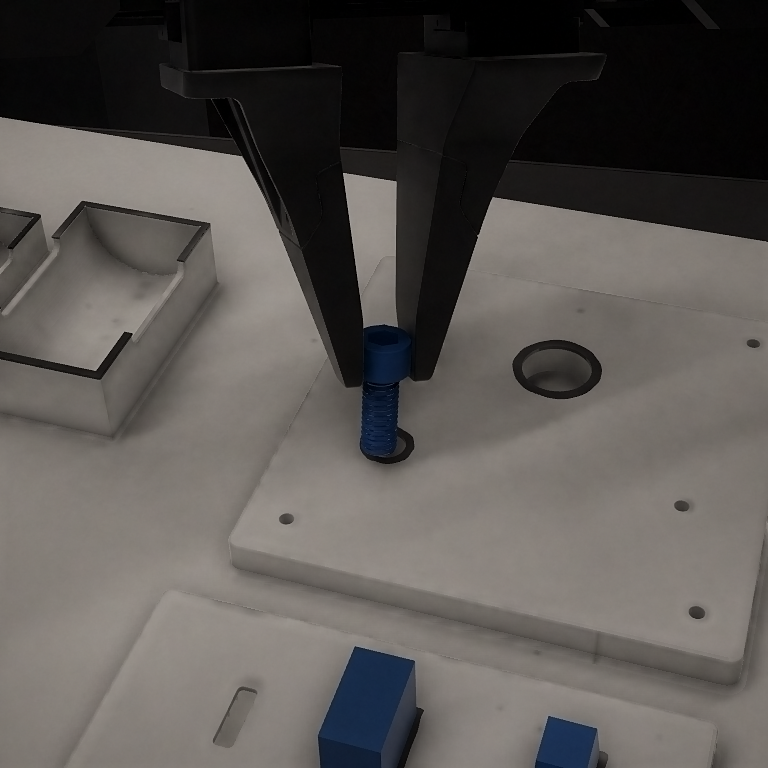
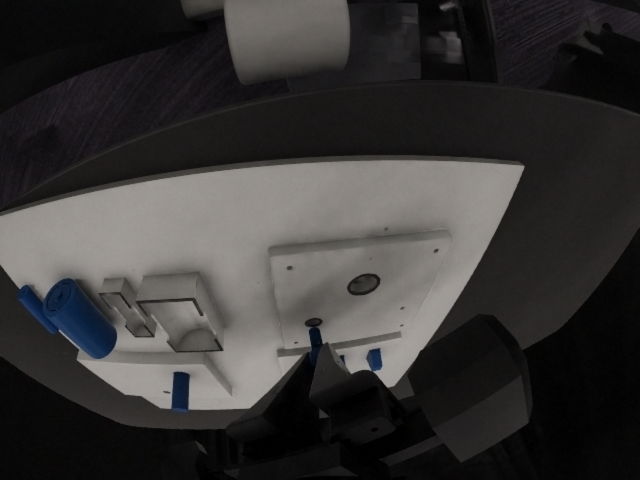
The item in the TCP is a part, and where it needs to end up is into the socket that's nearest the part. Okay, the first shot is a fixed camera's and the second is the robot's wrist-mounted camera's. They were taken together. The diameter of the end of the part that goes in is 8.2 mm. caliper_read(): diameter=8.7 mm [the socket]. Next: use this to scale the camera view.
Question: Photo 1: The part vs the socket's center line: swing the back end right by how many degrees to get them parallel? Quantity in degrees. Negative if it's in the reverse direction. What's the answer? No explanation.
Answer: -4
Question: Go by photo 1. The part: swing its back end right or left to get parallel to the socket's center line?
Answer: Left
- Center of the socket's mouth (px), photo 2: [313, 322]
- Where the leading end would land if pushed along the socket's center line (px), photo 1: [379, 459]
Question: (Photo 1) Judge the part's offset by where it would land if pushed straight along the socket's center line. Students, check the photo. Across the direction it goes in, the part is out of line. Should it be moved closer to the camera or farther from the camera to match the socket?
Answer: Farther
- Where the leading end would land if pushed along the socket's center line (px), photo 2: [313, 326]
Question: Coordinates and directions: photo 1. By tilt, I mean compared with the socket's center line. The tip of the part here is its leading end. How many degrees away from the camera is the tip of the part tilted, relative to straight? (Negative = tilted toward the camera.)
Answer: -11°
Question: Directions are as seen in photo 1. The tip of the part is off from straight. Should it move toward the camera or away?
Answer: away
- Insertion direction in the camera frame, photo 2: [-0.17, -0.67, 0.72]
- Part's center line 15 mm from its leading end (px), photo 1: [381, 391]
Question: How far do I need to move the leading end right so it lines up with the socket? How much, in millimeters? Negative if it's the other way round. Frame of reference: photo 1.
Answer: 1.9
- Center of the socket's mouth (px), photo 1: [386, 444]
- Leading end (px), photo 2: [314, 330]
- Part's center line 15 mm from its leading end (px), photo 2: [317, 346]
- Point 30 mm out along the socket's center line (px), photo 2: [320, 360]
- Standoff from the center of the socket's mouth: 3.7 mm
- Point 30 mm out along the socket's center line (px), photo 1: [384, 345]
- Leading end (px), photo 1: [378, 447]
